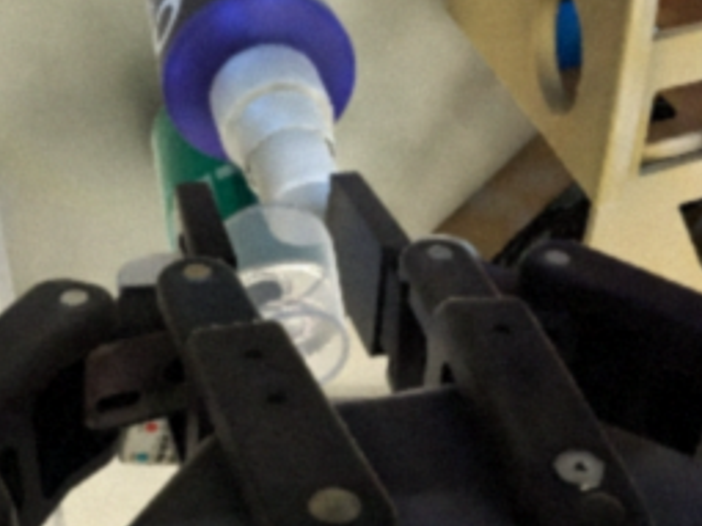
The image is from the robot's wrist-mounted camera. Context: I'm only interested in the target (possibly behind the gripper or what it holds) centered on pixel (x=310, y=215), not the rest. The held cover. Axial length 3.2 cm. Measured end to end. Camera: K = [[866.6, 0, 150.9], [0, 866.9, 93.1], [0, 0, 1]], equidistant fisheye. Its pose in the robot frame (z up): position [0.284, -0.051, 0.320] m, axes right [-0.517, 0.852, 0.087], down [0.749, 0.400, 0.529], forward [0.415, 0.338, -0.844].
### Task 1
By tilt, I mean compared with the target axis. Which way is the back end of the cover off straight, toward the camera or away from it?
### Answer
Toward the camera, by 11°.

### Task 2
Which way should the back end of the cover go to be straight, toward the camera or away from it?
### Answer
Away from the camera, by 11°.

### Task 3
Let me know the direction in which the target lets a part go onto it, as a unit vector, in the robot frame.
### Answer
[0.00, 0.00, -1.00]

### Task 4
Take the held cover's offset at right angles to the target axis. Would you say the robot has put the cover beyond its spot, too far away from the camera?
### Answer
Yes

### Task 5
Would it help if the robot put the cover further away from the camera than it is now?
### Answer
No

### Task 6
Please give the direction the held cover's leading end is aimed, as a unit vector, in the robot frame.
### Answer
[0.13, 0.14, -0.98]

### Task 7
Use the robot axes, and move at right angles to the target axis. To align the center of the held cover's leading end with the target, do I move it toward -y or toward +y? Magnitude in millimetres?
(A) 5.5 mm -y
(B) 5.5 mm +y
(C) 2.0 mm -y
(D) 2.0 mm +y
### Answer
B

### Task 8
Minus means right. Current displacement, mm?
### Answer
10.4 mm

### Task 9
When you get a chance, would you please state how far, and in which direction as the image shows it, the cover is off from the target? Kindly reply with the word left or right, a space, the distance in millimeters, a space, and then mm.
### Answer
left 10.4 mm

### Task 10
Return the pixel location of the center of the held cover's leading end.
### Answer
[269, 257]

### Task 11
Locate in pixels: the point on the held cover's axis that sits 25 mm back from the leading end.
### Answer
[290, 332]

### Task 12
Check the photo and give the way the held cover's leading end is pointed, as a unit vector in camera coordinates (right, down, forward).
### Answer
[-0.03, -0.37, 0.93]

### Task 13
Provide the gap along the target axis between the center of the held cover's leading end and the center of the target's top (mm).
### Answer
6.2 mm

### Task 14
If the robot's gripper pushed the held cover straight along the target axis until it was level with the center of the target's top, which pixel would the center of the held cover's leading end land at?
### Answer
[263, 237]

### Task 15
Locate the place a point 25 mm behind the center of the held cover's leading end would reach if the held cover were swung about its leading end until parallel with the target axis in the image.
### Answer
[295, 350]
